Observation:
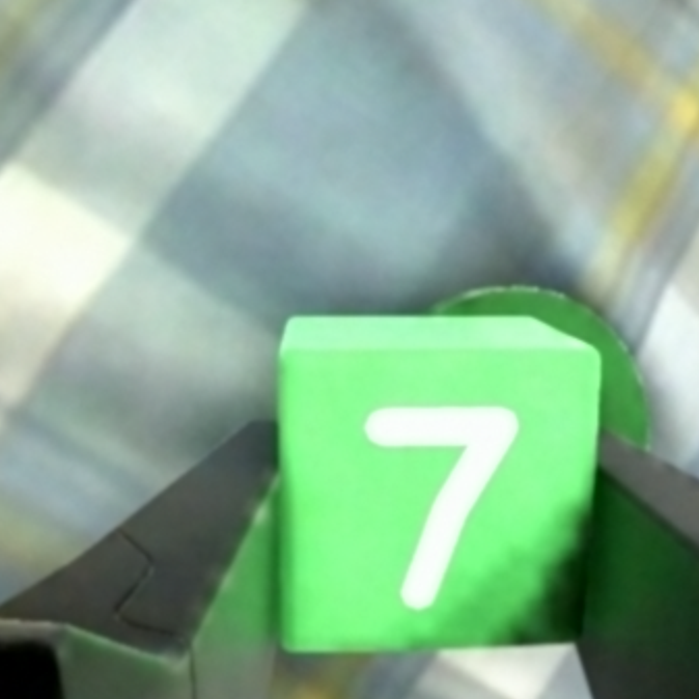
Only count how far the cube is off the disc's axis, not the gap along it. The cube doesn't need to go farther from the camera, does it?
Yes, it does.
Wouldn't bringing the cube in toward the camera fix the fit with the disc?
No
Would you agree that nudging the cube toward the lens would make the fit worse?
Yes
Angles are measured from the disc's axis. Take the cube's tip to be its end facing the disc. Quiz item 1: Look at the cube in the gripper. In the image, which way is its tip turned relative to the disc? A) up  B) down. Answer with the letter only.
A
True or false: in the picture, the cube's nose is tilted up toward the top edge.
True
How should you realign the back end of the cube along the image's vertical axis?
Tilt it up
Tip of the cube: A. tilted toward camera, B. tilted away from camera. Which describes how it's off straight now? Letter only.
B
